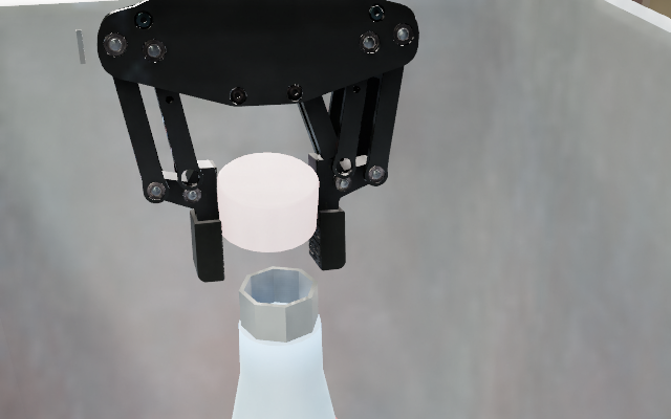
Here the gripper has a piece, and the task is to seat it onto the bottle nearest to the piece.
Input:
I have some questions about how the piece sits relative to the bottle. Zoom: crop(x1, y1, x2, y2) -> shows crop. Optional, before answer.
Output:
crop(170, 140, 390, 360)
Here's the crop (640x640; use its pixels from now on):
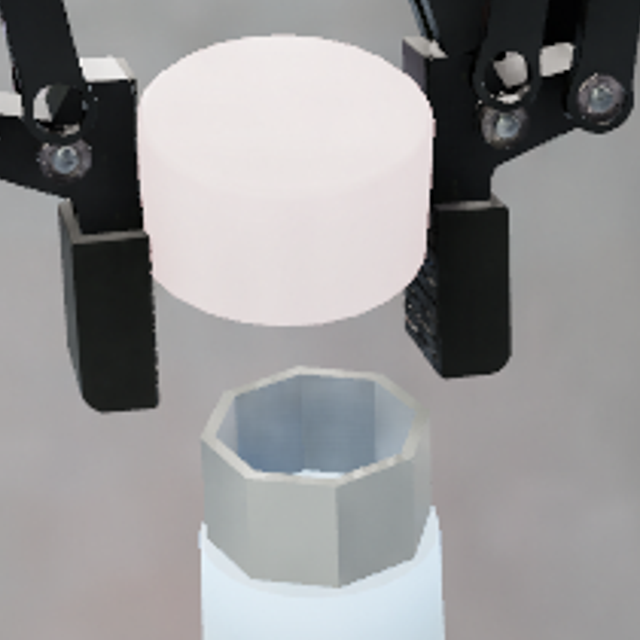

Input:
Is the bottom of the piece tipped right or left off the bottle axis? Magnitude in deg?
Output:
left, 3°

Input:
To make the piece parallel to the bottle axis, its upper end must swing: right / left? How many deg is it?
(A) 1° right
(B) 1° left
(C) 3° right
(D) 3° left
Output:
D

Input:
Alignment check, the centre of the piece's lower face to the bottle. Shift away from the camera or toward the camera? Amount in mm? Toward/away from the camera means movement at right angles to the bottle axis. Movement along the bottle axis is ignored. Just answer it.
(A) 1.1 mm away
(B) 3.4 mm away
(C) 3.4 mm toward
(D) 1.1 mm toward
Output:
C

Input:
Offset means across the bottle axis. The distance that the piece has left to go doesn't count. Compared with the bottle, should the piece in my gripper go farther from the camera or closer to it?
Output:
It should go closer to the camera.

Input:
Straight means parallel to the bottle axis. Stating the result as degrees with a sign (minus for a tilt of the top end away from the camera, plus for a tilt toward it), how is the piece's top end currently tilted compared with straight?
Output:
+9°

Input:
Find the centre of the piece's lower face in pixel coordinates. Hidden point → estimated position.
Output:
(283, 237)

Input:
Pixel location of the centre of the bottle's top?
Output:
(316, 423)

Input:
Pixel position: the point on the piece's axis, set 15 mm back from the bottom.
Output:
(285, 117)

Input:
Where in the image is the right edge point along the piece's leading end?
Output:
(426, 237)

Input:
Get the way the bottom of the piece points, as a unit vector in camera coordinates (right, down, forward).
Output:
[-0.06, 0.82, 0.58]

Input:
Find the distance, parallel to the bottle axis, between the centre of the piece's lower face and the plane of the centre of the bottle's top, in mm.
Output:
20.8 mm

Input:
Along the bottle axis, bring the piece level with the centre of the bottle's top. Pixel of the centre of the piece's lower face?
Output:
(290, 408)

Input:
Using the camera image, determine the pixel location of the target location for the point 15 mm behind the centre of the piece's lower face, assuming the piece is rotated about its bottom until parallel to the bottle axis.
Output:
(278, 106)

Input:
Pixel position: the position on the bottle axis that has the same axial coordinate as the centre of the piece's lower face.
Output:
(310, 251)
